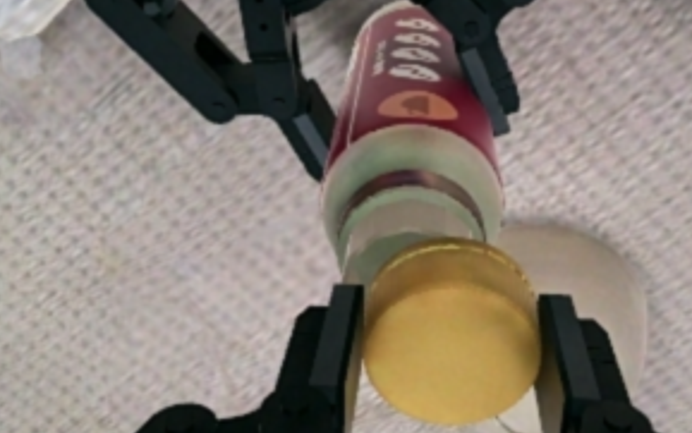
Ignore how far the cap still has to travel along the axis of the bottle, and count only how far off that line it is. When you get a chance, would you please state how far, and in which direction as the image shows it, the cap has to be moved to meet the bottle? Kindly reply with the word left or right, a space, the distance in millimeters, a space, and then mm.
left 9.7 mm
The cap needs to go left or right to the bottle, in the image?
Left
